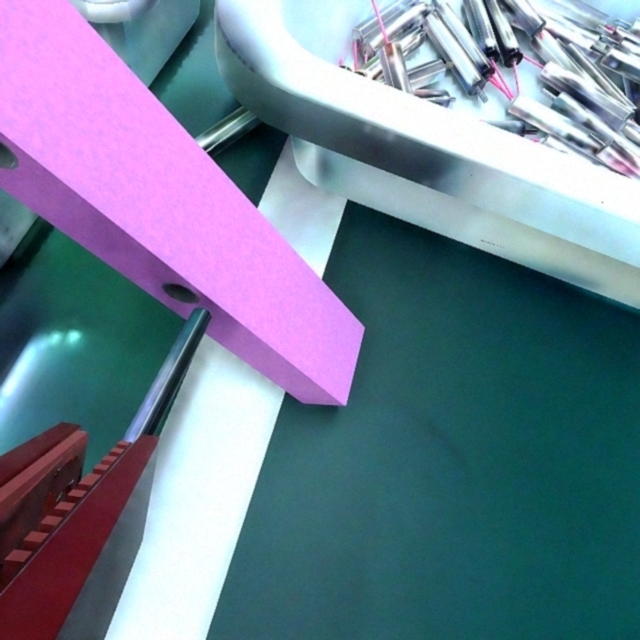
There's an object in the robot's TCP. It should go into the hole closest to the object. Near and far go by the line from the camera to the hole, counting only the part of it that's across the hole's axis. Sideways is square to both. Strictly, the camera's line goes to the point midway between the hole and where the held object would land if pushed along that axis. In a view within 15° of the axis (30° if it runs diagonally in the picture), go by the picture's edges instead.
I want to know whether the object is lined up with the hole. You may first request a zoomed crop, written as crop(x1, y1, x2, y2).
crop(120, 260, 290, 430)
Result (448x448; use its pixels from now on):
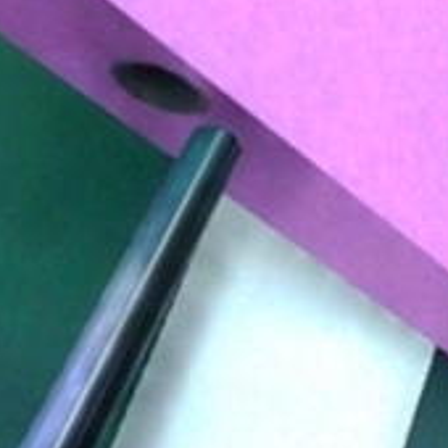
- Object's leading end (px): (221, 136)
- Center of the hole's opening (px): (160, 88)
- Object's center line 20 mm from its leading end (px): (139, 293)
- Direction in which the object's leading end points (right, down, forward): [0.22, -0.74, 0.63]
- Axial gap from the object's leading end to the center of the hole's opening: 3.2 mm
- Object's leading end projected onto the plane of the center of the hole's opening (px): (231, 110)
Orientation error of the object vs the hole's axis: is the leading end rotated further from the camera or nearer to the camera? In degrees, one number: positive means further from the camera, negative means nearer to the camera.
+13
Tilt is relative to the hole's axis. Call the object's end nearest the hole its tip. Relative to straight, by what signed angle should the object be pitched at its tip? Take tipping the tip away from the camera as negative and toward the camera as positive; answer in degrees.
+13°
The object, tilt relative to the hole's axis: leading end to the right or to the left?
Right
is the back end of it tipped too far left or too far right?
left
